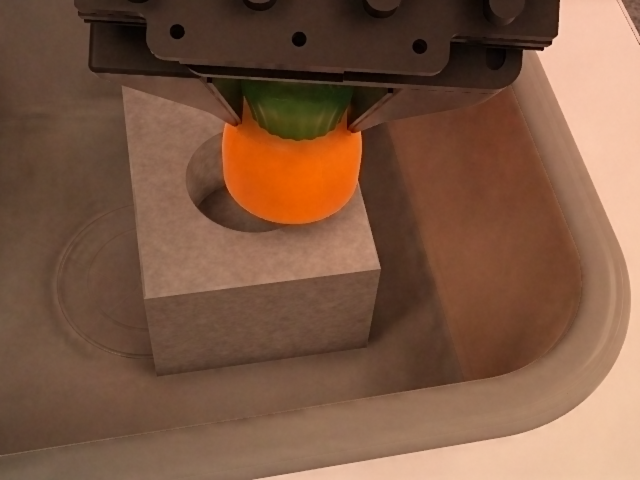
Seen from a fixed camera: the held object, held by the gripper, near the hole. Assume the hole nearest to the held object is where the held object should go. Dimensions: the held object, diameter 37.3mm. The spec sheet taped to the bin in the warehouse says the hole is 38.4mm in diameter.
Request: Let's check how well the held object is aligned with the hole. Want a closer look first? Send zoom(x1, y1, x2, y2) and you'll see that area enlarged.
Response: zoom(120, 0, 470, 350)
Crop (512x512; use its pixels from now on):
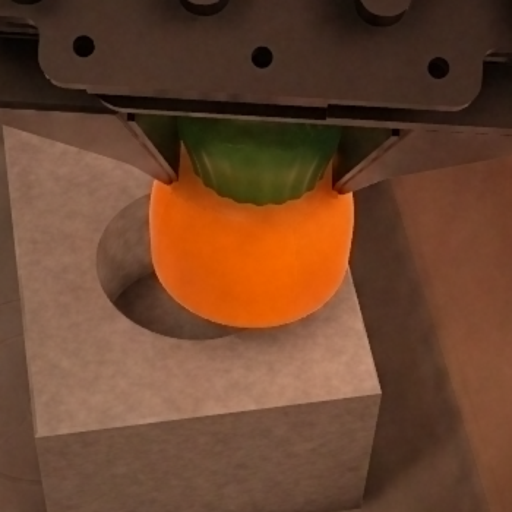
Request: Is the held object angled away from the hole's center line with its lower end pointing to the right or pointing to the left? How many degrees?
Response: 0 degrees
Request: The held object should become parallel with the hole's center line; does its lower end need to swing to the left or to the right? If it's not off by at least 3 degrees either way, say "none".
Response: none
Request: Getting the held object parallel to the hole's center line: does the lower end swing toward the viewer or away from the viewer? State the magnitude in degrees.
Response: Away, 5 degrees
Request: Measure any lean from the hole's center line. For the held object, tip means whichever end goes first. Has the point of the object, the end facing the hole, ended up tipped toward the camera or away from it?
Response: Toward the camera
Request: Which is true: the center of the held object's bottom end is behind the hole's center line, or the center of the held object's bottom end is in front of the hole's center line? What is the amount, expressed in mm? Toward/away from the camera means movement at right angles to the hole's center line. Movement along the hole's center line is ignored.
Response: In front, 5.3 mm
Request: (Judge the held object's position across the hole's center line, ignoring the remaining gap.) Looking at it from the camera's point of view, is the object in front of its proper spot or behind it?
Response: front
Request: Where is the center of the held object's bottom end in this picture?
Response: (249, 255)
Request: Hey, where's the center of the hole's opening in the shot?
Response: (194, 259)
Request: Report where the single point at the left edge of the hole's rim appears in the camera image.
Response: (95, 257)
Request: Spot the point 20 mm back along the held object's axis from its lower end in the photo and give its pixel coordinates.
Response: (253, 177)
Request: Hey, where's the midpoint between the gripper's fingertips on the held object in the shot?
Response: (251, 152)
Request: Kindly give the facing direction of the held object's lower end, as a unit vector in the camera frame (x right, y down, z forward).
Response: [-0.05, 0.64, 0.76]
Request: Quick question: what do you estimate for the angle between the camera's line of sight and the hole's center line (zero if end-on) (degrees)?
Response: 38 degrees
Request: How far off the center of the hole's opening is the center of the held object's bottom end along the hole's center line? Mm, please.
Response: 8.4 mm
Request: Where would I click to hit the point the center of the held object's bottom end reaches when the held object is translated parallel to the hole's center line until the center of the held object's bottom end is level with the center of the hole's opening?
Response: (248, 282)
